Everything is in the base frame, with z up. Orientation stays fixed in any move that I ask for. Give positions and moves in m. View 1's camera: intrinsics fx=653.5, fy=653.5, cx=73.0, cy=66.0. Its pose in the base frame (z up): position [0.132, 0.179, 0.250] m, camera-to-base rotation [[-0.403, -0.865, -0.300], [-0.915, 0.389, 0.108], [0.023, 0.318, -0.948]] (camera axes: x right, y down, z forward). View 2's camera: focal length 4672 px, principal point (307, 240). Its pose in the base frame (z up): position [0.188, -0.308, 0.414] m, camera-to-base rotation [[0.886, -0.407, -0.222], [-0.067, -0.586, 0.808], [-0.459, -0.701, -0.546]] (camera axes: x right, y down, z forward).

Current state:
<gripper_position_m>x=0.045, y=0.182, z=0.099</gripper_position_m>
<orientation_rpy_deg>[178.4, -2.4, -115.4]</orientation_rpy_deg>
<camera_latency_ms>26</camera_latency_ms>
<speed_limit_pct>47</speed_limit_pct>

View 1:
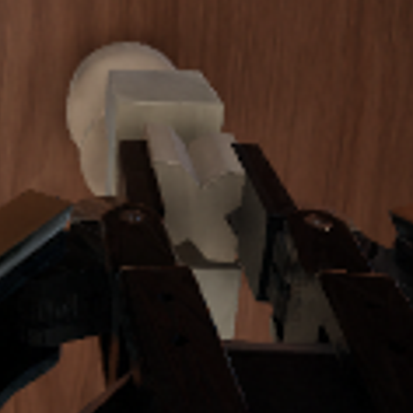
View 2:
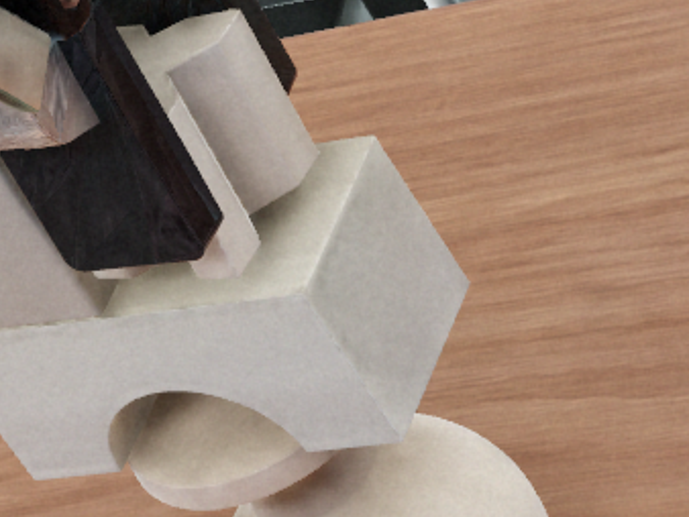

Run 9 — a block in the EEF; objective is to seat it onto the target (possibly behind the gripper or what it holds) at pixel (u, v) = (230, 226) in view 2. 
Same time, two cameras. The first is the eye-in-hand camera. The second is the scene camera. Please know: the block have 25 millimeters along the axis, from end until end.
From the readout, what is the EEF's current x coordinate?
0.045
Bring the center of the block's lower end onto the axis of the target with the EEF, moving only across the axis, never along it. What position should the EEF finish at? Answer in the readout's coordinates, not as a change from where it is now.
x=0.046, y=0.185, z=0.099
